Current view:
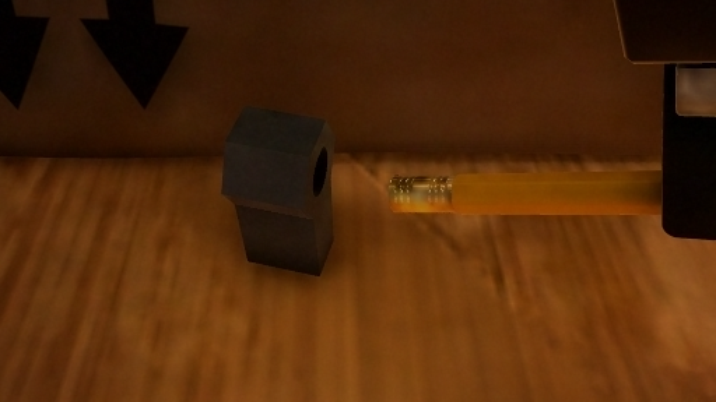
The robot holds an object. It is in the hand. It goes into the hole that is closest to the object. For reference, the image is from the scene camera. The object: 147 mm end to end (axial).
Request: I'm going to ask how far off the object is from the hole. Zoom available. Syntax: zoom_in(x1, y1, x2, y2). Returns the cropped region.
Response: zoom_in(170, 0, 530, 360)
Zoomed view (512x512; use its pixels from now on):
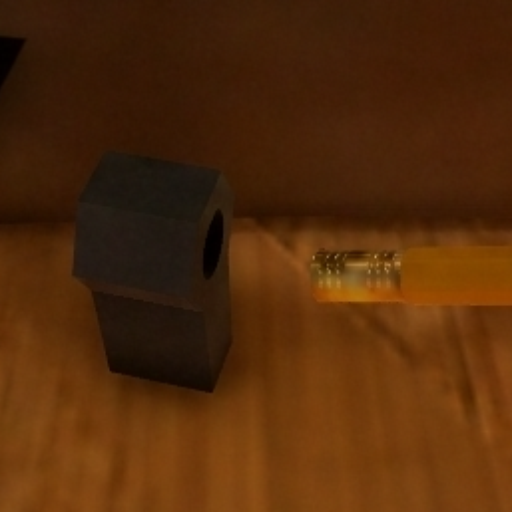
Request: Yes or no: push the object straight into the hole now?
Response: No. Swing the object's tail end 10 degrees down in the image and 16 degrees farther from the camera, pivoting on its leading end. Shift the object 1.6 mm up in the image and 3.7 mm farther from the camera. Then slide it straight in.
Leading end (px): [319, 275]
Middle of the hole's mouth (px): [213, 244]
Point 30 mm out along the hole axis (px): [414, 281]
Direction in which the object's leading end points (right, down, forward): [-0.89, 0.00, 0.45]
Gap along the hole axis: 17.0 mm
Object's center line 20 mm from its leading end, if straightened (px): [460, 301]
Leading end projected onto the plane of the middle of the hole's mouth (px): [205, 253]
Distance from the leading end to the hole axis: 4.0 mm
